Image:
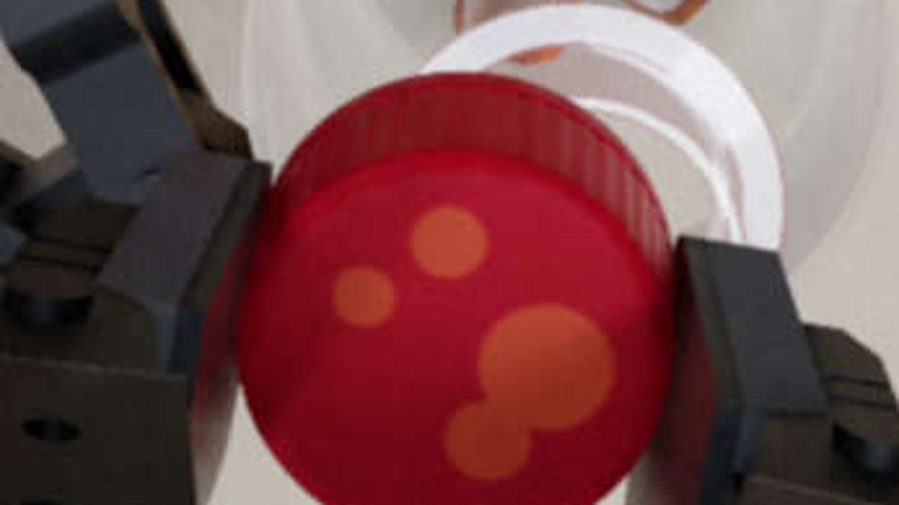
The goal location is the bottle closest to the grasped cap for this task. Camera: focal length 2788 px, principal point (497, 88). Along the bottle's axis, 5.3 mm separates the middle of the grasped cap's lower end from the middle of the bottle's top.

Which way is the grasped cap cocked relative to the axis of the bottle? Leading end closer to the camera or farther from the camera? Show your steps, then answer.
If it were straight, the grasped cap would be seen about 16° from end-on
It's seen about 23° from end-on
Its back end leans 23 - 16 = 7° farther from the camera, so its leading end points closer to the camera
Final answer: closer
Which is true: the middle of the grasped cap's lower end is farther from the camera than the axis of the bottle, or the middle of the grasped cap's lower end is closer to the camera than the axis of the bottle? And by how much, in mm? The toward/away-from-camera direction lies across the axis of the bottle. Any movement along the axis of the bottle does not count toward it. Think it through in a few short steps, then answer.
Leading end at (464, 268), bottle at (576, 261)
Gap along the axis ≈ 5.3 mm
Pushed straight on, it lands at (468, 248)
Its miss has a component of 1.7 px closer to the camera
Scale that way ≈ 13.41 px/mm
Offset = 1.7 / 13.41 = 0.1 mm
Final answer: 0.1 mm closer
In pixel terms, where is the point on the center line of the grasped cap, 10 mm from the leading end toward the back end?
(455, 325)
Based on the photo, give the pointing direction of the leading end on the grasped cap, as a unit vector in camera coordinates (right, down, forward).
[0.05, -0.32, 0.95]
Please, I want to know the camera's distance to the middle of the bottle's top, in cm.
20.1 cm
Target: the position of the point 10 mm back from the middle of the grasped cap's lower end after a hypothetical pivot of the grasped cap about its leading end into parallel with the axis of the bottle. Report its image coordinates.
(457, 307)
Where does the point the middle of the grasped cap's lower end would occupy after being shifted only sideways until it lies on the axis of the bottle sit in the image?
(575, 281)
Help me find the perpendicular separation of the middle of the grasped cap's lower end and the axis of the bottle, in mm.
7.8
